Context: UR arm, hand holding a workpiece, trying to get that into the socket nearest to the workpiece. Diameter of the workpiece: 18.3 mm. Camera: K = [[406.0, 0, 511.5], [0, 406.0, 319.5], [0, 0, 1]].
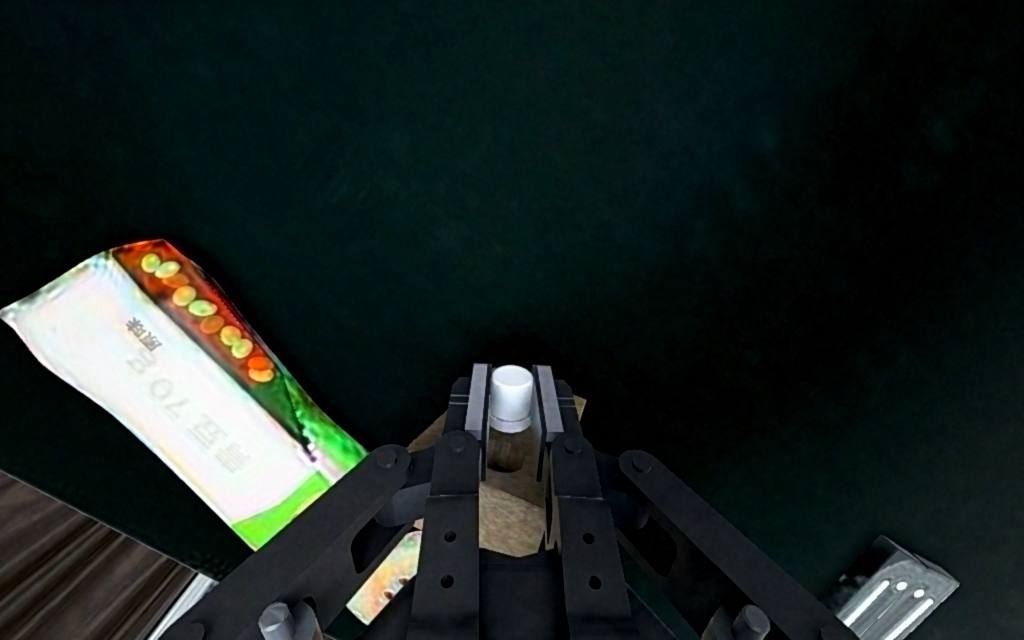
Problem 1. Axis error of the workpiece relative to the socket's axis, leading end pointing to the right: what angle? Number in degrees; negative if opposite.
8
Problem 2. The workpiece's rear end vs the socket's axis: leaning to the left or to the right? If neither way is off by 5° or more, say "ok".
Left
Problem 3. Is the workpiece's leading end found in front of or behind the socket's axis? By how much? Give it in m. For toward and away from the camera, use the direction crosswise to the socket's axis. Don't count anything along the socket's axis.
0.0077 m behind
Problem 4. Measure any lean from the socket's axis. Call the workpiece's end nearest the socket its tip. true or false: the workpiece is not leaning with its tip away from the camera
false
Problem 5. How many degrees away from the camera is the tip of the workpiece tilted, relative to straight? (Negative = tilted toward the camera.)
11°
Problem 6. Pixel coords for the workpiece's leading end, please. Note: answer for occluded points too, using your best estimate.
(508, 416)
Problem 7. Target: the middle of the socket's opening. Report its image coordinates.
(499, 455)
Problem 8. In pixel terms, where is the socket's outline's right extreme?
(525, 462)
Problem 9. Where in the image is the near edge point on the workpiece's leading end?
(505, 433)
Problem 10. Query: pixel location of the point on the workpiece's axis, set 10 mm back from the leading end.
(510, 395)
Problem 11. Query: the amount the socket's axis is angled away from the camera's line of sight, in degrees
56
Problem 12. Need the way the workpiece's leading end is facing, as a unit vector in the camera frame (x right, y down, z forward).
[-0.07, 0.90, 0.44]
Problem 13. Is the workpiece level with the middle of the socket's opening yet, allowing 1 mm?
No
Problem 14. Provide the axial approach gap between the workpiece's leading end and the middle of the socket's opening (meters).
0.0121
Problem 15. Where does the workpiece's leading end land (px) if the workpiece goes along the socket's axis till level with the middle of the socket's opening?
(501, 443)
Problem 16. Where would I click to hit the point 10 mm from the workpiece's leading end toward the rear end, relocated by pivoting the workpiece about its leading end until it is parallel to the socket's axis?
(515, 393)
